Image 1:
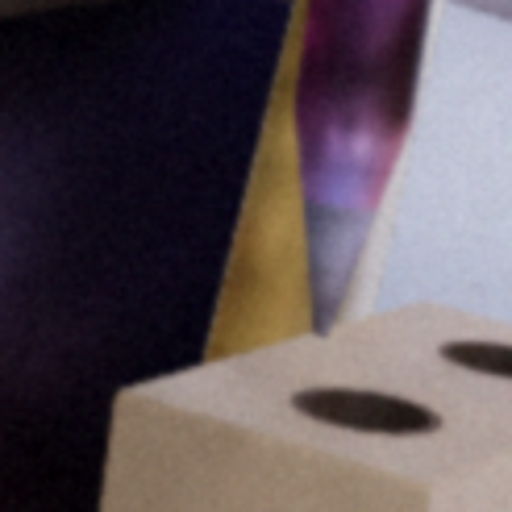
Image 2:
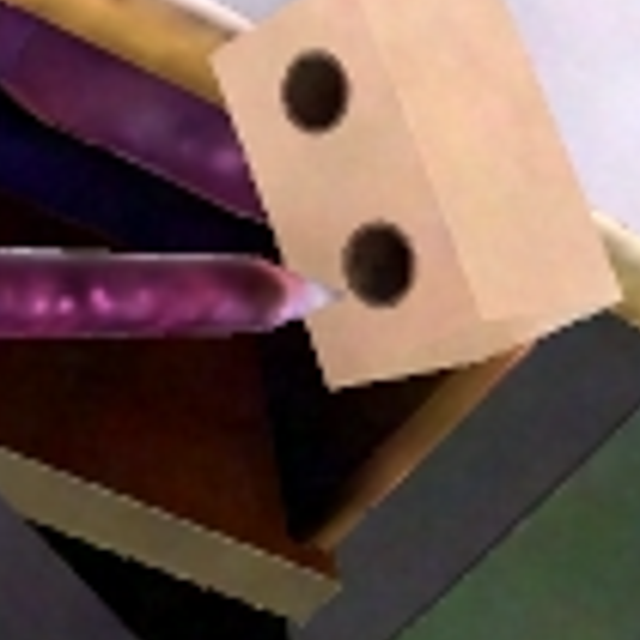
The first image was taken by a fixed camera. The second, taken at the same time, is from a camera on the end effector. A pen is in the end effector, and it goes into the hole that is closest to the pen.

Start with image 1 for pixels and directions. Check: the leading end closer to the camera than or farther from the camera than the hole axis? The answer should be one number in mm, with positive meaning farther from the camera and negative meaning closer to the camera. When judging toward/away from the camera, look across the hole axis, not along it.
-0.7
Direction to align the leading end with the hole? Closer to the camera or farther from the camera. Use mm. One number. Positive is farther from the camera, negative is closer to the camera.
0.7
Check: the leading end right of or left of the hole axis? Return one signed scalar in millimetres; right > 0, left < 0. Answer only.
-3.9
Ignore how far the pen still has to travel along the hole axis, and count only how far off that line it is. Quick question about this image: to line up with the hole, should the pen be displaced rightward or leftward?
It should be displaced rightward.
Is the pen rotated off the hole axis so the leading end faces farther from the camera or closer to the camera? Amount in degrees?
Closer, 6 deg
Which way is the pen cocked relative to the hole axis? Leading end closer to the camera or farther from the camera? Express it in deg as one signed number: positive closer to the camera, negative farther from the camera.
6
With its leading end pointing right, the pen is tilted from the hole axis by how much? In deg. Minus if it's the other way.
0
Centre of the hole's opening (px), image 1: (366, 411)
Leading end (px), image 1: (320, 335)
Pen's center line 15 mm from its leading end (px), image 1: (354, 114)
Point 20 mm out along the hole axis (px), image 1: (412, 123)
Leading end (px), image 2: (342, 295)
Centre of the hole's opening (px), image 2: (379, 264)
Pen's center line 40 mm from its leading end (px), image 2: (83, 294)
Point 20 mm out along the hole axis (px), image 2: (277, 273)
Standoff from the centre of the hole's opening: 4.9 mm
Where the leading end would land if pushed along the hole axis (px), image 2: (365, 292)
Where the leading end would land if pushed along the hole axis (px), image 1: (310, 404)
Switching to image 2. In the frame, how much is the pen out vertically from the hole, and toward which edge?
3.1 mm, toward the bottom edge
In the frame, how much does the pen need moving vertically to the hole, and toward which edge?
3.1 mm, toward the top edge
